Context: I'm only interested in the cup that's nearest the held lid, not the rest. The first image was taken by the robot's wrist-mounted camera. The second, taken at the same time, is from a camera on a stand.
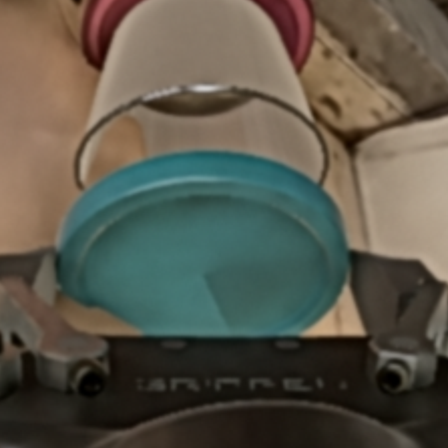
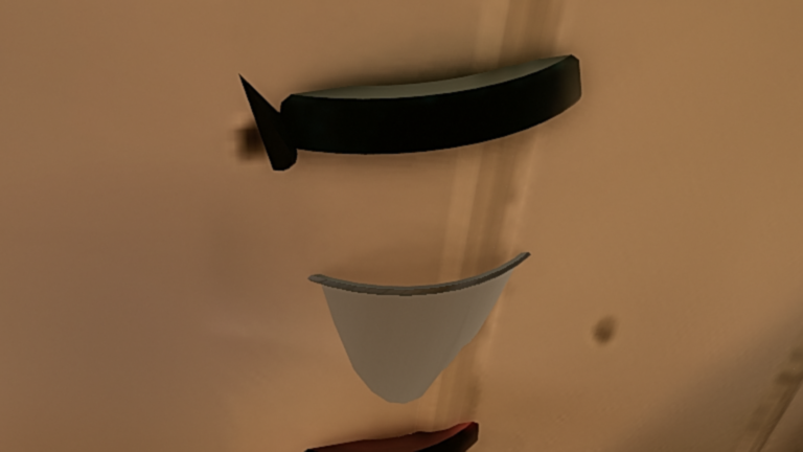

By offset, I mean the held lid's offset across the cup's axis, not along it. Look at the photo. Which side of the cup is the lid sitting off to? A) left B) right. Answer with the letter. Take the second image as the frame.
A

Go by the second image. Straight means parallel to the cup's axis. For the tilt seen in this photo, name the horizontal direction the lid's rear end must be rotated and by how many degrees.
Right, 8°

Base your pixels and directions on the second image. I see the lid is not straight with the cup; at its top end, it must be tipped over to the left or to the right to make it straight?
It must be tipped to the right.

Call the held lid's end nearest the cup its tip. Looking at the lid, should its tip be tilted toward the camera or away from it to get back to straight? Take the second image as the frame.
away

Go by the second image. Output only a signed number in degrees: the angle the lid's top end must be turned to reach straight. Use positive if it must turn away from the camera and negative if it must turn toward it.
-3
